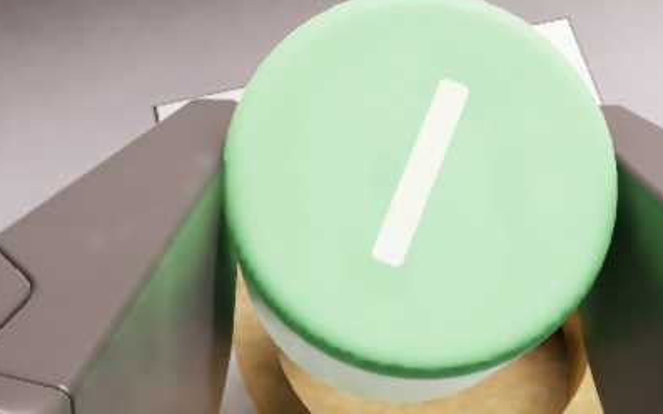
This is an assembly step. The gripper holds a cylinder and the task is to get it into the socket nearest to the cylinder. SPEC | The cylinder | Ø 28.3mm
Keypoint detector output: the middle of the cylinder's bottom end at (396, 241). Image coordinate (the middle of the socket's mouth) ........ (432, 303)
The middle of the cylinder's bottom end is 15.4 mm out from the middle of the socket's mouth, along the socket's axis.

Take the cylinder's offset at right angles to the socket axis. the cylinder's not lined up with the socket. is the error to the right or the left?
to the left
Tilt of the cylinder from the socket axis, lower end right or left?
Left
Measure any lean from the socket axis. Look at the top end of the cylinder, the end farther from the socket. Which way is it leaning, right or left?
Right
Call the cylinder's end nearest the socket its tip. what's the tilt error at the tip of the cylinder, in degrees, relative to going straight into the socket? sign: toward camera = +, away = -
-12°
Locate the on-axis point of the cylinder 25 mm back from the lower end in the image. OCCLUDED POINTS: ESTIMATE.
(417, 181)
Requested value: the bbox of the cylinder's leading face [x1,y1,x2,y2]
[241, 92, 552, 403]
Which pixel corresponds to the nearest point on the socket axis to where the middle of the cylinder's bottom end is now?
(443, 244)
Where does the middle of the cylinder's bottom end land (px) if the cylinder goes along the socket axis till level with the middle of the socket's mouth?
(389, 300)
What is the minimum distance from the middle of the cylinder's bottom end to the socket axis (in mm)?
4.3 mm
